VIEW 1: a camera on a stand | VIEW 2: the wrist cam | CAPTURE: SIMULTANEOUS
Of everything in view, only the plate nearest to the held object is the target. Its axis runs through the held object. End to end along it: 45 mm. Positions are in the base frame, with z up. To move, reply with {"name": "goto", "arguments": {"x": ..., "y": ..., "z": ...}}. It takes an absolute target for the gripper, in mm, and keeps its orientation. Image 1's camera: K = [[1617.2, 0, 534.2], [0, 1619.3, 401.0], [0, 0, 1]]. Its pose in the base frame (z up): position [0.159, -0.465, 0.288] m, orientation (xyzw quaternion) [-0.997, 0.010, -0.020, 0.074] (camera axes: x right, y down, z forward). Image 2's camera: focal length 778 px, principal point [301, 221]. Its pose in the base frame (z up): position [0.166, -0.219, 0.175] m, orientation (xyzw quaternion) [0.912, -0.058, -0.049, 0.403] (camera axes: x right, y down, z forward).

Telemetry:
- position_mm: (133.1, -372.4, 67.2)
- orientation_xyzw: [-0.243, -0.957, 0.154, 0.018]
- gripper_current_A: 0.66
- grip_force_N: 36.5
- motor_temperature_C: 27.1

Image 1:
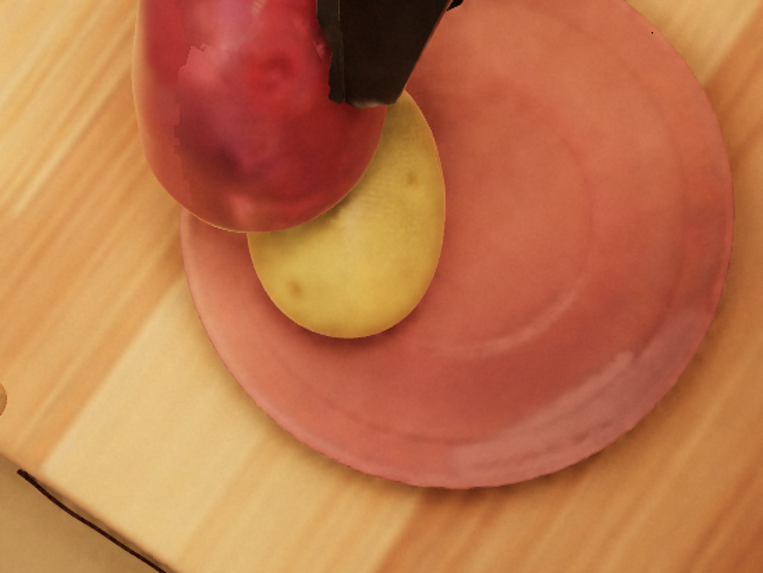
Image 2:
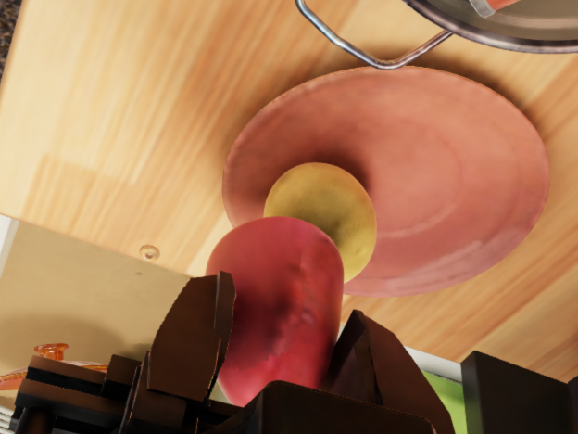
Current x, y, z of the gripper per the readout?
(133.1, -372.4, 67.2)
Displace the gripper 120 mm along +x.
{"name": "goto", "arguments": {"x": 253.1, "y": -372.4, "z": 67.2}}
